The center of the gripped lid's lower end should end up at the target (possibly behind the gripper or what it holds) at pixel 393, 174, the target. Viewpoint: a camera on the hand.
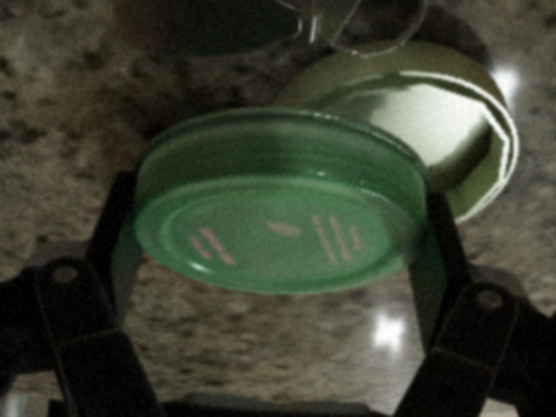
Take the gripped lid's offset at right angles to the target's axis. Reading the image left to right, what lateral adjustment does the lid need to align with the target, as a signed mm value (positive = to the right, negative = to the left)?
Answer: +29 mm

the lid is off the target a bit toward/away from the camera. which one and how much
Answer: toward, 7 mm

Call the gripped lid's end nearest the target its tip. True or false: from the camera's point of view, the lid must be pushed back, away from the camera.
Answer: True

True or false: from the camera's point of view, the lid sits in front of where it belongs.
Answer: True

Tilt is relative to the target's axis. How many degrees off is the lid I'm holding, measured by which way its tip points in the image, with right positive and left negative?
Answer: 3.6°

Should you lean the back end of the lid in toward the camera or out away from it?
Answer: toward
